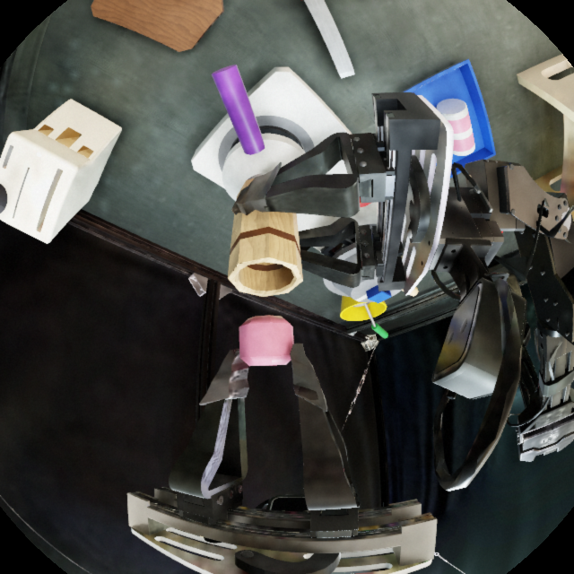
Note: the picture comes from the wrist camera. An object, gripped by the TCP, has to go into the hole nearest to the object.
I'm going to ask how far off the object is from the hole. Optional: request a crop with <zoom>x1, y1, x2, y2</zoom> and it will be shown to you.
<zoom>180, 170, 370, 360</zoom>
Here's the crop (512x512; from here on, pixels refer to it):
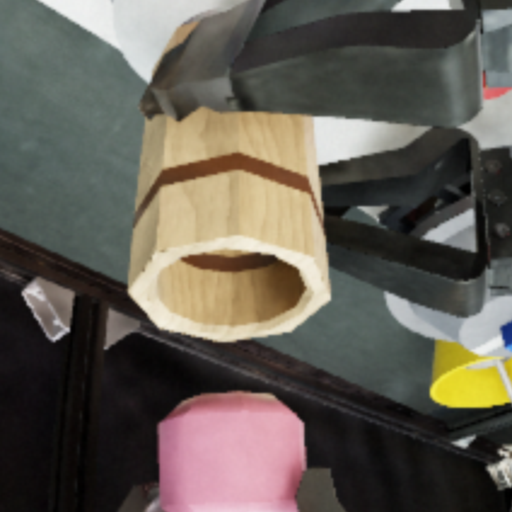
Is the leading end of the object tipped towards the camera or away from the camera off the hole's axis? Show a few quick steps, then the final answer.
If it were straight, the object would be seen about 68° from end-on
It's seen about 79° from end-on
Its back end leans 79 - 68 = 11° away from the camera, so its leading end points towards the camera
So: towards
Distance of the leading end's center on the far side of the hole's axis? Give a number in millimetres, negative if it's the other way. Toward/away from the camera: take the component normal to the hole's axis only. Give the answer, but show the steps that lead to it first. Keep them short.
Leading end at [231, 401], hole at [230, 296]
Gap along the axis ≈ 26.1 mm
Pushed straight in, it lands at [230, 289]
Its miss has a component of 6.9 px towards the camera
Scale that way ≈ 2.38 px/mm
Offset = 6.9 / 2.38 = 2.9 mm
So: -2.9
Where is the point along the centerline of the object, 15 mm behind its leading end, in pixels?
[234, 476]
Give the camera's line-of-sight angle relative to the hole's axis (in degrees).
59
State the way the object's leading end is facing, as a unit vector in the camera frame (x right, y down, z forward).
[-0.05, -0.95, 0.31]
